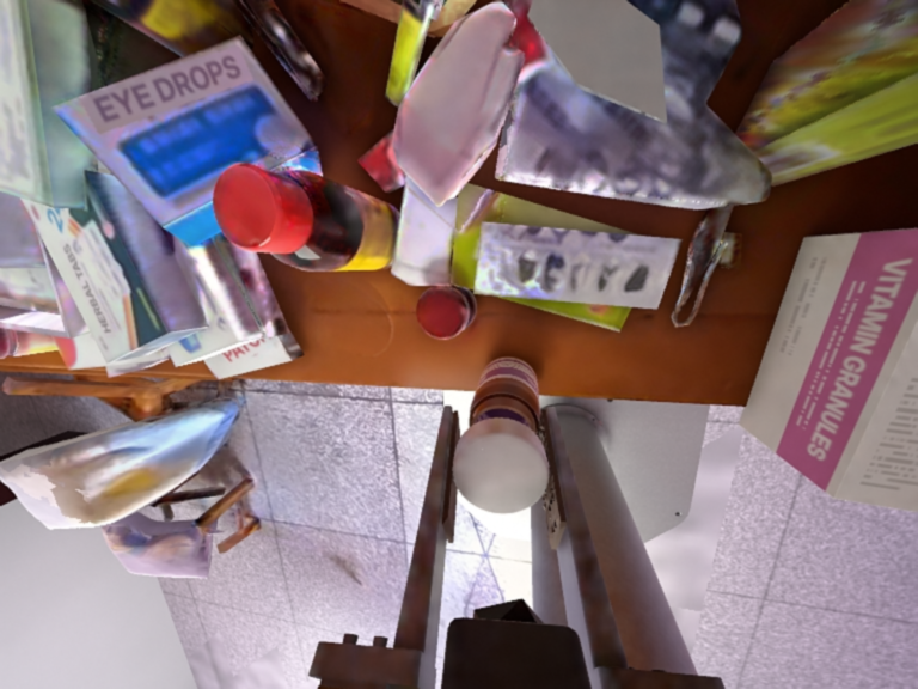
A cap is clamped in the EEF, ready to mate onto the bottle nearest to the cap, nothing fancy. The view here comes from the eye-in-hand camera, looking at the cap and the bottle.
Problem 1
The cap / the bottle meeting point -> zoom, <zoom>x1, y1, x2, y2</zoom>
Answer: <zoom>420, 390, 560, 530</zoom>
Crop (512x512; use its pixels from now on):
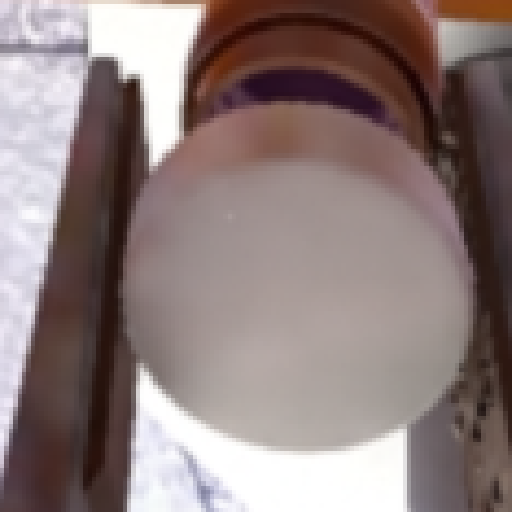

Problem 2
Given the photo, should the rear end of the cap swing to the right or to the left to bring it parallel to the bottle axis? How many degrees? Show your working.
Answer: Leading end at [292, 250]
10 mm back along its center line: [296, 308]
If it were straight, that would be at [285, 308]
The difference has a component of 10.3 px to the right
At about 9.81 px/mm, that's 10.3 / 9.81 = 1.0 mm
Its rear end leans asin(1.0 / 10) = 6° that way, so its leading end points to the left
Answer: 6° left

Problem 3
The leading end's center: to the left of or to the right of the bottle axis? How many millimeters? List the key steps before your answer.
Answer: Leading end at [292, 250], bottle at [301, 168]
Gap along the axis ≈ 17.5 mm
Pushed straight on, it lands at [303, 166]
Its miss has a component of 1.8 px to the right
Scale that way ≈ 8.02 px/mm
Offset = 1.8 / 8.02 = 0.2 mm
Answer: 0.2 mm right
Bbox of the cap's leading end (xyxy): [129, 101, 460, 389]
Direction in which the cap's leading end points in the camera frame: [0.09, -0.25, 0.96]
